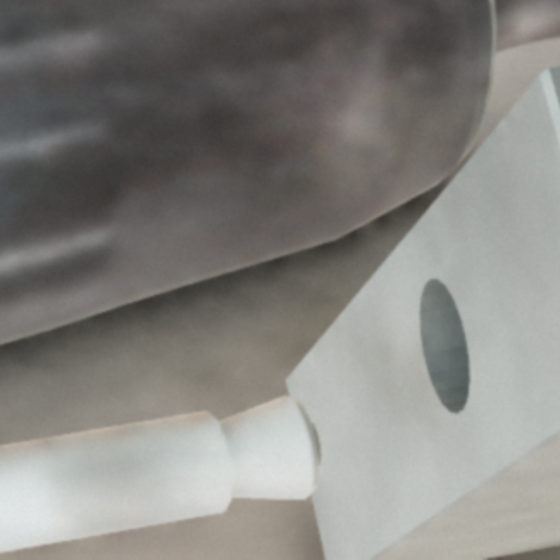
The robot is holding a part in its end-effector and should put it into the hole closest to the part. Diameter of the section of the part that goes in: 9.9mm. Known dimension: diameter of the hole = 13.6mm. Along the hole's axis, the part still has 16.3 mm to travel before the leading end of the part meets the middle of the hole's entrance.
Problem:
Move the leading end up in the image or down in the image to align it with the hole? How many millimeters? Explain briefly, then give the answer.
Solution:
Leading end at (314, 443), hole at (443, 345)
Gap along the axis ≈ 16.3 mm
Pushed straight in, it lands at (472, 417)
Its miss has a component of 75.0 px down in the image
Scale that way ≈ 10.23 px/mm
Offset = 75.0 / 10.23 = 7.3 mm
Answer: 7.3 mm up

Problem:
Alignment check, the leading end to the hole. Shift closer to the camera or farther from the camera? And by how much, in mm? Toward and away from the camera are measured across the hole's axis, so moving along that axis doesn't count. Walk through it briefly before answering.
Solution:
Leading end at (314, 443), hole at (443, 345)
Gap along the axis ≈ 16.3 mm
Pushed straight in, it lands at (472, 417)
Its miss has a component of 15.2 px closer to the camera
Scale that way ≈ 3.33 px/mm
Offset = 15.2 / 3.33 = 4.6 mm
Answer: 4.6 mm farther
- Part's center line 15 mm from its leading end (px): (163, 470)
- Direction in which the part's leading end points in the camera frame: [0.97, -0.13, 0.21]
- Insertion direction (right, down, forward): [0.97, -0.12, 0.21]
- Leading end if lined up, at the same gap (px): (289, 370)
